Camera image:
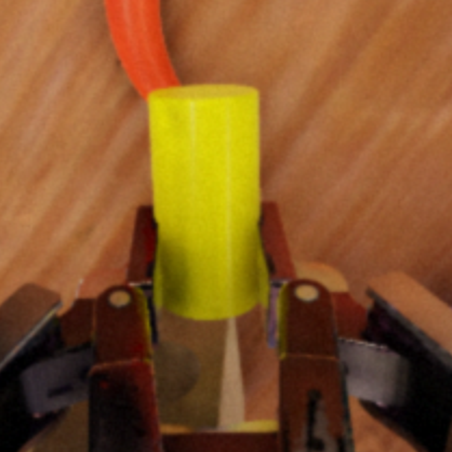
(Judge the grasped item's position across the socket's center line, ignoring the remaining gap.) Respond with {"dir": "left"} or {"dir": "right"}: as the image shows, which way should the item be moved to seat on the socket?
{"dir": "left"}
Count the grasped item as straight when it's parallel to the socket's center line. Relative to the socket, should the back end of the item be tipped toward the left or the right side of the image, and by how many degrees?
Toward the left side, 5.0 degrees
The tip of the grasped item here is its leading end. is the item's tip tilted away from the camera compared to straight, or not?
no
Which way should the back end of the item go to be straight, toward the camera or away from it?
Toward the camera, by 3.1°.
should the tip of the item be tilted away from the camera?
yes
